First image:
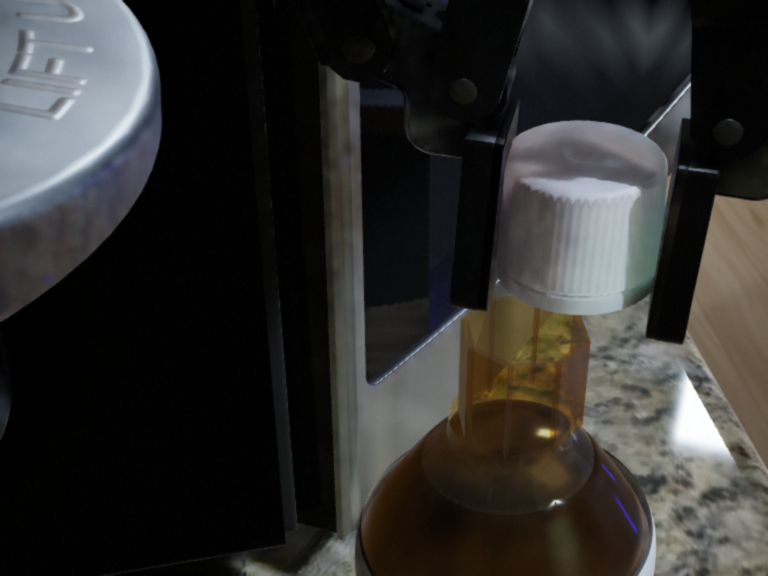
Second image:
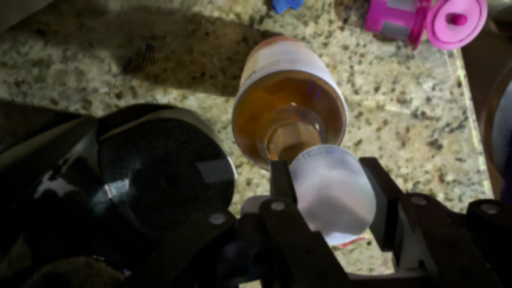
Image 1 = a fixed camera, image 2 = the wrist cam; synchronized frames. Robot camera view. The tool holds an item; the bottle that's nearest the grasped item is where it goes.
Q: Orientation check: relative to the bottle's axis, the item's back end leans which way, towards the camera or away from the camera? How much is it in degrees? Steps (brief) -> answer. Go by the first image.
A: If it were straight, the item would be seen about 57° from end-on
It's seen about 58° from end-on
Its back end leans 58 - 57 = 1° away from the camera, so its leading end points towards the camera
=> Away, 1°
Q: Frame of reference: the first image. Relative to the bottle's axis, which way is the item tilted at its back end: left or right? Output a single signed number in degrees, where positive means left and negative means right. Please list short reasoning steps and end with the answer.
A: Leading end at [576, 270]
20 mm back along its center line: [581, 177]
If it were straight, that would be at [583, 178]
The difference has a component of 1.8 px left
At about 5.57 px/mm, that's 1.8 / 5.57 = 0.3 mm
Its back end leans asin(0.3 / 20) = 1° that way, so its leading end points right
=> 1
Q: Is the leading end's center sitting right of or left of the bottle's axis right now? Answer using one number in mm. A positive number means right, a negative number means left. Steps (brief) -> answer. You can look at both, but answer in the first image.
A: Leading end at [576, 270], bottle at [524, 329]
Gap along the axis ≈ 14.5 mm
Pushed straight on, it lands at [571, 333]
Its miss has a component of 46.6 px right
Scale that way ≈ 5.14 px/mm
Offset = 46.6 / 5.14 = 9.1 mm
=> 9.1
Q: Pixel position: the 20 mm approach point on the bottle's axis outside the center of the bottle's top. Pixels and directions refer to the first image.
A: [529, 242]
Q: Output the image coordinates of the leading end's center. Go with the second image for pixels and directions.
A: [324, 179]
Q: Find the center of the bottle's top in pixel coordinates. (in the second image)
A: [299, 166]
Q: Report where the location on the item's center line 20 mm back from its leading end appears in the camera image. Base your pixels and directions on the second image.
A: [331, 204]
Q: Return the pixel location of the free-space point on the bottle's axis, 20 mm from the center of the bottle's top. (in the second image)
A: [303, 187]
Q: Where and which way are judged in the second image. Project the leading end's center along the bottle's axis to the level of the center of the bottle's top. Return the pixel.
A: [320, 164]
